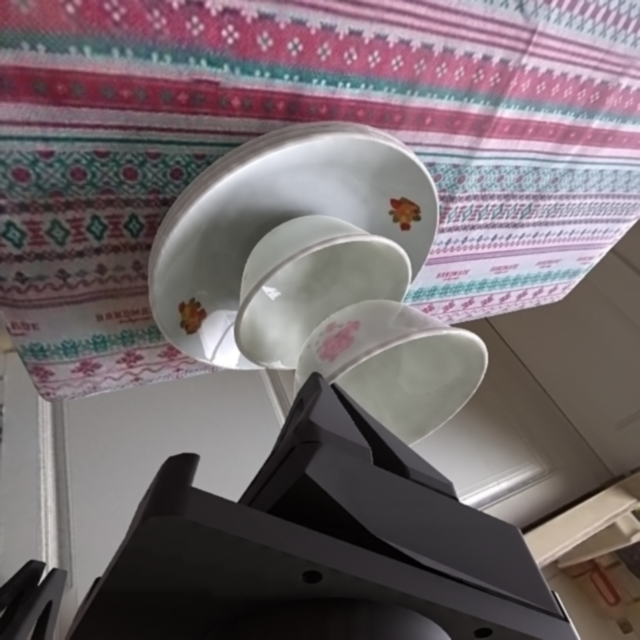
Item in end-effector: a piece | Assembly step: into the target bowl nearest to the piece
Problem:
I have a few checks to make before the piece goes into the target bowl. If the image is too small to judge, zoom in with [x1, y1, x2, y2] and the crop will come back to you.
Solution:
[140, 140, 450, 450]
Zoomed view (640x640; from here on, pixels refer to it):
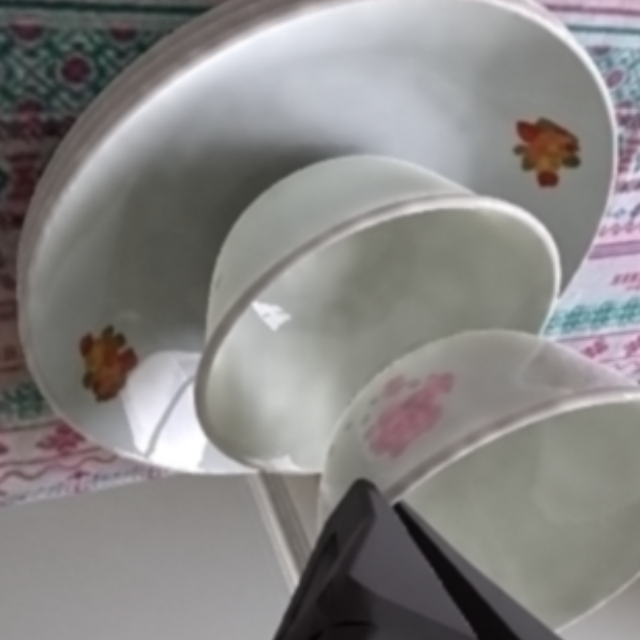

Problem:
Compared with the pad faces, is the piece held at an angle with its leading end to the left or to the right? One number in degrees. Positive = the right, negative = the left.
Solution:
-26

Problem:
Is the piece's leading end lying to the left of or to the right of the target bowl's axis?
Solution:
right

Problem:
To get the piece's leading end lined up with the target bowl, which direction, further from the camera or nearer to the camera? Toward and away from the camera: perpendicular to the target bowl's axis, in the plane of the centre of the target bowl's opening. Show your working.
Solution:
Leading end at (432, 403), target bowl at (389, 356)
Gap along the axis ≈ 11.0 mm
Pushed straight in, it lands at (416, 374)
Its miss has a component of 28.9 px further from the camera
Scale that way ≈ 1.92 px/mm
Offset = 28.9 / 1.92 = 15.1 mm
Final answer: nearer

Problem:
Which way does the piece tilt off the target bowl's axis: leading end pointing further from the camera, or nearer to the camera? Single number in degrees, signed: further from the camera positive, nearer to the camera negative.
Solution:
7

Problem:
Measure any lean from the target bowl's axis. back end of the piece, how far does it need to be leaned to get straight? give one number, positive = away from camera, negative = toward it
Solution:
+7°

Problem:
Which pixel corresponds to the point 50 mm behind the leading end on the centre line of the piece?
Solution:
(515, 543)

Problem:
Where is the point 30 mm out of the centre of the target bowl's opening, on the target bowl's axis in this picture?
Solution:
(435, 441)

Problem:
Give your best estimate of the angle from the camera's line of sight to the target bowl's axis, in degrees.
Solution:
56°

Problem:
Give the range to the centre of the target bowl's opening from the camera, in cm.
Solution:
23.0 cm

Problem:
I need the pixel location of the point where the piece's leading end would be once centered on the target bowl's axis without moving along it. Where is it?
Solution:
(405, 386)
